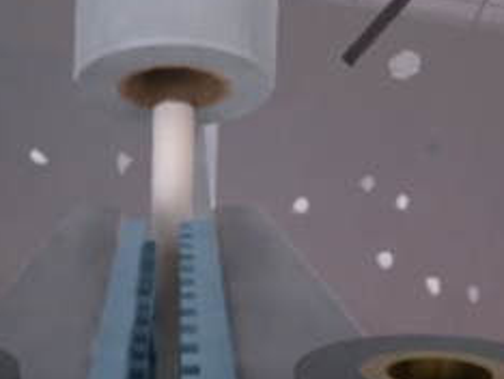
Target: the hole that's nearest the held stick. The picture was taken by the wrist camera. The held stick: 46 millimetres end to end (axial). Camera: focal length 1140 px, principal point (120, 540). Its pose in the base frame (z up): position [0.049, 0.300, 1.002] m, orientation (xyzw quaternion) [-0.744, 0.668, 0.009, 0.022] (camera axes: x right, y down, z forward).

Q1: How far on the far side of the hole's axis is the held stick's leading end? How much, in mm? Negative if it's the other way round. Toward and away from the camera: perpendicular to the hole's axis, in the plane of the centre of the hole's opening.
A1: 3.5

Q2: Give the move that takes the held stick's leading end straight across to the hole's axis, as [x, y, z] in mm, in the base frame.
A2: [0.0, 0.0, 3.5]

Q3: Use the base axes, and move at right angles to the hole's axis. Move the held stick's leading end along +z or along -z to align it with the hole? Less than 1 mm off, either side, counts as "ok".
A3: +z

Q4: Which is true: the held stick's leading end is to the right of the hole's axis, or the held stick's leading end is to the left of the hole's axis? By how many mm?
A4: Right, 0.1 mm

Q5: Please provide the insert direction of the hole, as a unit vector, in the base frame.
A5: [1.00, 0.07, 0.00]
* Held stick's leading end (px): (173, 105)
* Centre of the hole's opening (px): (173, 89)
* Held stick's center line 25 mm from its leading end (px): (169, 350)
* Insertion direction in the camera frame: [0.03, -1.00, 0.02]
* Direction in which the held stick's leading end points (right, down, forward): [0.02, -1.00, -0.01]
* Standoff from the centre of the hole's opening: 0.2 mm
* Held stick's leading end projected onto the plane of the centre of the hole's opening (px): (173, 103)
